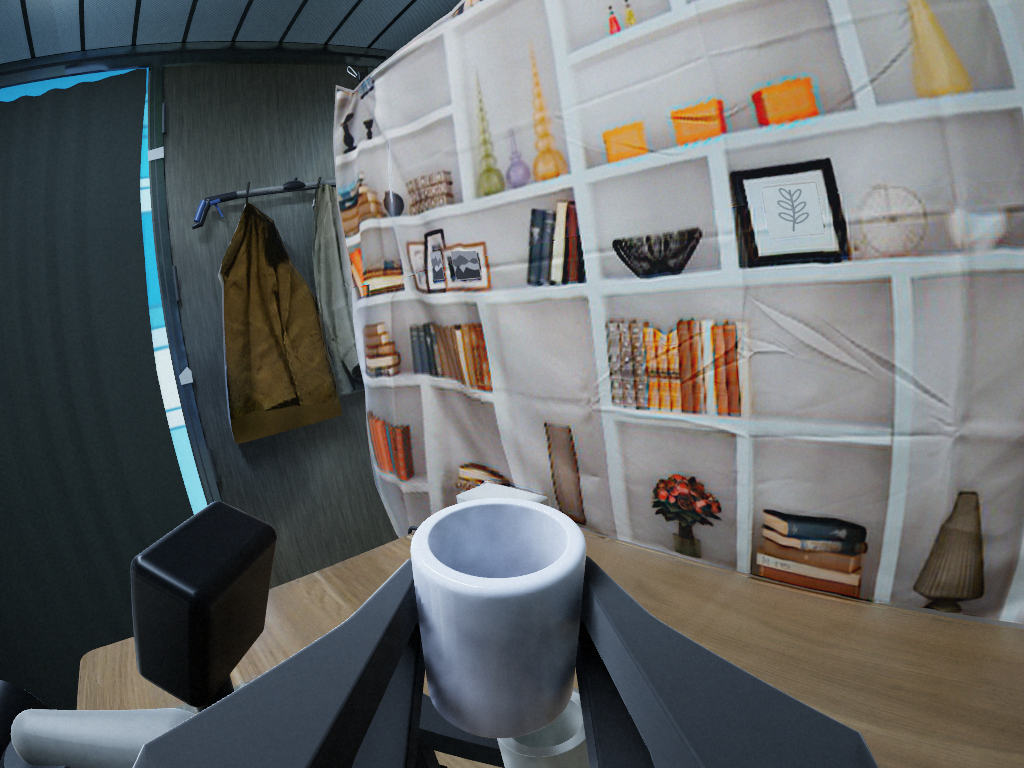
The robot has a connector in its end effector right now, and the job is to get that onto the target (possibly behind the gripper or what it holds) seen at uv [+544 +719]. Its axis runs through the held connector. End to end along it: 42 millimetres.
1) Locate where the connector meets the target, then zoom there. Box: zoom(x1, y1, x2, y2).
zoom(330, 408, 690, 768)
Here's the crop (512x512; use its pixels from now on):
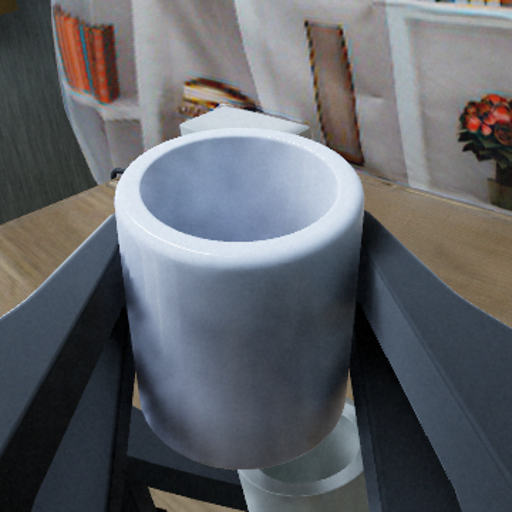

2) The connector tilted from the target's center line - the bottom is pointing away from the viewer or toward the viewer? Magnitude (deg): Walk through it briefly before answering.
If it were straight, the connector would be seen about 49° from end-on
It's seen about 41° from end-on
Its tail end leans 49 - 41 = 8° toward the viewer, so its bottom points away from the viewer
=> 8° away

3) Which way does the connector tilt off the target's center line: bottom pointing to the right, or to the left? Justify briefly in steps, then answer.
Bottom at (242, 393)
30 mm back along its center line: (240, 254)
If it were straight, that would be at (209, 243)
The difference has a component of 28.8 px to the right
At about 7.02 px/mm, that's 28.8 / 7.02 = 4.1 mm
Its tail end leans asin(4.1 / 30) = 8° that way, so its bottom points to the left
=> Left

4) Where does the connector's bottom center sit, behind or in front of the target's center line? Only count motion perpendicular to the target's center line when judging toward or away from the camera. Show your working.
Bottom at (242, 393), target at (305, 443)
Gap along the axis ≈ 19.0 mm
Pushed straight on, it lands at (260, 467)
Its miss has a component of 15.1 px toward the viewer
Scale that way ≈ 3.82 px/mm
Offset = 15.1 / 3.82 = 4.0 mm
=> In front
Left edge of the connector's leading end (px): (140, 400)
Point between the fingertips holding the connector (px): (240, 242)
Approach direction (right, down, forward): [0.15, 0.97, 0.16]
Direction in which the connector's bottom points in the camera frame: [0.00, 0.96, 0.27]
